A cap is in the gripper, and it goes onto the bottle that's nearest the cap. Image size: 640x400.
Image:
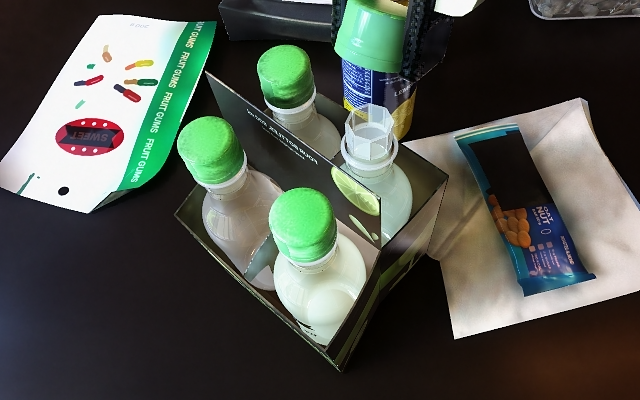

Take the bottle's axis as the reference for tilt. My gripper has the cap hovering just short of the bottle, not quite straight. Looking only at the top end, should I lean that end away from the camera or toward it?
Toward the camera.

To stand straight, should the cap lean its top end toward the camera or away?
toward

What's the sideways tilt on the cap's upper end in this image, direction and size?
Right, 17°
